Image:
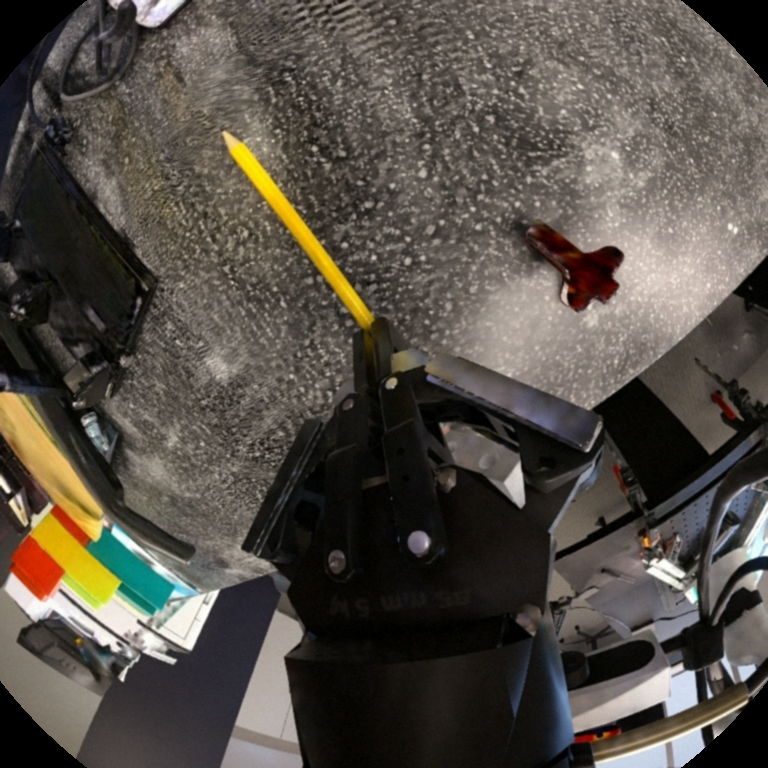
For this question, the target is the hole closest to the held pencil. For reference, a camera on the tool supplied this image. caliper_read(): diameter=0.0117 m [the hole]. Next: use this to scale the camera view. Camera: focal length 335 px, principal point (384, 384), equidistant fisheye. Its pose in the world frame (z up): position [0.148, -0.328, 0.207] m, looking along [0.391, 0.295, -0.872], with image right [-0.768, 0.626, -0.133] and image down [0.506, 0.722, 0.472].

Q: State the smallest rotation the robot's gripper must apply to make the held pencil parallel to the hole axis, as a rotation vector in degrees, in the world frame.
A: [9, -1, 3]

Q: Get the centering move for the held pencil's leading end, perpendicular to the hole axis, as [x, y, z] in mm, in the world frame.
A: [5.1, -0.4, -1.4]

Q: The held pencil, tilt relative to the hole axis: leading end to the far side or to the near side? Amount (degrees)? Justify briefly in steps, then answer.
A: Leading end at (444, 430)
50 mm back along its center line: (399, 367)
If it were straight, that would be at (396, 362)
The difference has a component of 4.7 px to the near side
At about 0.6 px/mm, that's 4.7 / 0.6 = 7.8 mm
Its tail end leans asin(7.8 / 50) = 9° that way, so its leading end points to the far side
So: Far side, 9 degrees

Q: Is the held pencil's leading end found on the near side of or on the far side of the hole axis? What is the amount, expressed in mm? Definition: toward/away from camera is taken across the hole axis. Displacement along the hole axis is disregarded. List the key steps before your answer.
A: Leading end at (444, 430), hole at (448, 448)
Gap along the axis ≈ 13.8 mm
Pushed straight in, it lands at (456, 446)
Its miss has a component of 2.8 px to the near side
Scale that way ≈ 0.94 px/mm
Offset = 2.8 / 0.94 = 3.0 mm
So: Near side, 3.0 mm

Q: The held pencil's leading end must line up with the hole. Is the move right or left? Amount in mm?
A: Left, 4.3 mm

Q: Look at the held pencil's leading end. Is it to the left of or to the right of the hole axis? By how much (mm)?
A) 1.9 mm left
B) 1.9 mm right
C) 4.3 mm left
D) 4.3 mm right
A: D

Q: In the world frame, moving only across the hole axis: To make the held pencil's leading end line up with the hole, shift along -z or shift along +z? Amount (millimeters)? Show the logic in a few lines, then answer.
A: Move right ≈ -4.3 mm, along [-0.94, 0.07, -0.34]
Move to the far side ≈ 3.0 mm, along [0.34, -0.02, -0.94]
z: -4.3 × -0.34 + 3.0 × -0.94 = -1.4 mm
So: -z, 1.4 mm

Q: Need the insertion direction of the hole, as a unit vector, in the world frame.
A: [0.07, 1.00, 0.00]

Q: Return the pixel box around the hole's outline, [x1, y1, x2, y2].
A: [440, 441, 457, 456]

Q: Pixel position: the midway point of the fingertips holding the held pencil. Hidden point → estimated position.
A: (381, 339)

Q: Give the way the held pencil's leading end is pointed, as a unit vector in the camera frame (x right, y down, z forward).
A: [0.54, 0.70, 0.47]

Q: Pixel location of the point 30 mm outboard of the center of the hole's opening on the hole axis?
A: (422, 412)

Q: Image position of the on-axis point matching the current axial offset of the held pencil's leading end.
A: (437, 432)
